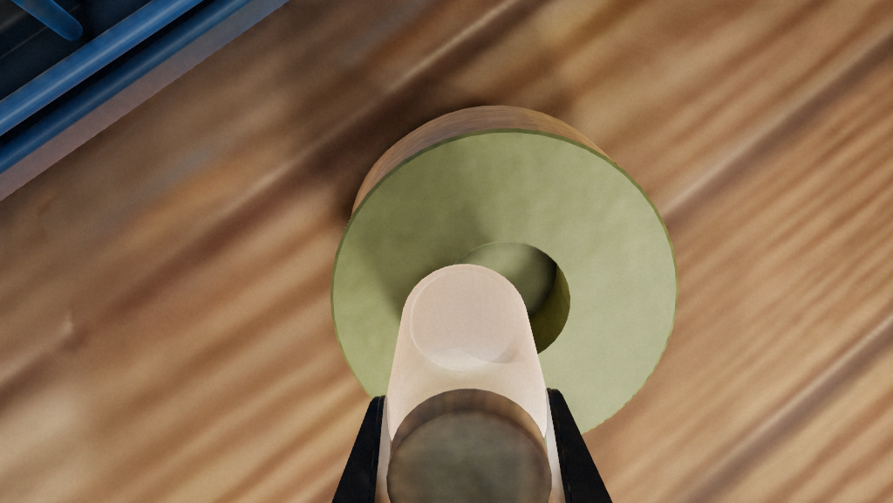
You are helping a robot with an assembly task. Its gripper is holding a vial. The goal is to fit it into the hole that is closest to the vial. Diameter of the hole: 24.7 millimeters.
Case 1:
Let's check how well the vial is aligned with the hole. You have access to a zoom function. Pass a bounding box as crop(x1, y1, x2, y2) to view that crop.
crop(330, 103, 730, 503)
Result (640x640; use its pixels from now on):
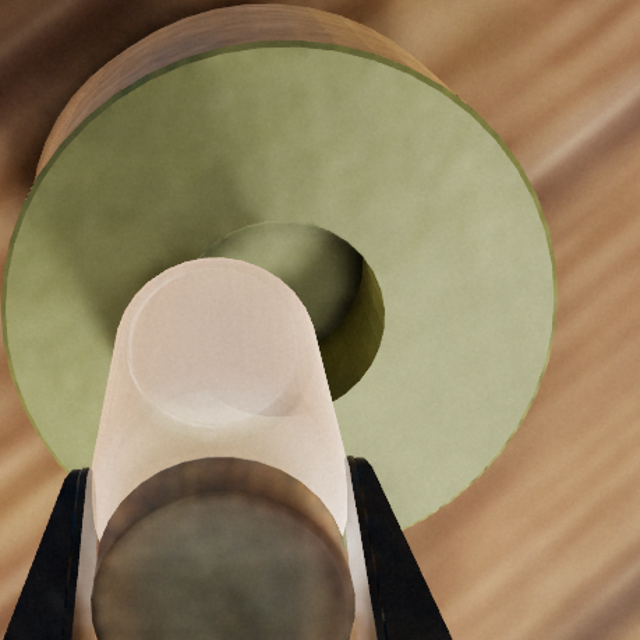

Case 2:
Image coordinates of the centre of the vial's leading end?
[215, 347]

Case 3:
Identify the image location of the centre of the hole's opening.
[279, 321]

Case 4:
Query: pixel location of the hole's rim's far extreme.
[290, 416]

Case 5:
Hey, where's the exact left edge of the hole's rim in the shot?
[174, 334]

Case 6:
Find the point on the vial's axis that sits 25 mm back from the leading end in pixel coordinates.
[218, 447]

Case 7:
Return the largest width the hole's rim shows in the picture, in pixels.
211

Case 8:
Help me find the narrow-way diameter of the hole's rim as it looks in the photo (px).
194

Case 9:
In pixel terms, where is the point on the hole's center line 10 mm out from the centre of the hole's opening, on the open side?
[286, 355]

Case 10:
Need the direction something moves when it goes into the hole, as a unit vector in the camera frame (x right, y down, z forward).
[0.00, -0.31, 0.95]

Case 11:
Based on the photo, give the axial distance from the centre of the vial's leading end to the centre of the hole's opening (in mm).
3

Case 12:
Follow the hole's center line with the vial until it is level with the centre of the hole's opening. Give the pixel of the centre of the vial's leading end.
[215, 338]

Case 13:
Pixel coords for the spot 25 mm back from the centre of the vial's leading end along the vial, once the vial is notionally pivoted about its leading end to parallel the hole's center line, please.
[221, 451]

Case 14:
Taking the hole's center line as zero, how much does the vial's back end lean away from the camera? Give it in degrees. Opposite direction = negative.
-1

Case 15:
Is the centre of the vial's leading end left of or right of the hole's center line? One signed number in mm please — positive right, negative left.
-8

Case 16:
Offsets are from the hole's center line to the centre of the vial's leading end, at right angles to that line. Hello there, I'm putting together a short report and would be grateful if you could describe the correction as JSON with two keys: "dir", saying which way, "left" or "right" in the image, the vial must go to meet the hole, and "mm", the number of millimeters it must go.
{"dir": "right", "mm": 8}

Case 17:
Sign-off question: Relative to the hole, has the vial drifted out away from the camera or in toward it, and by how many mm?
Out away from the camera, 1 mm

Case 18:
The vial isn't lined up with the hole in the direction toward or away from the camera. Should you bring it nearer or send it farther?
Nearer

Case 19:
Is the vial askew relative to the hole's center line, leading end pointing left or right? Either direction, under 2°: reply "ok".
ok

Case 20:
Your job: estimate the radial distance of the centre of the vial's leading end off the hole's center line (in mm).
8
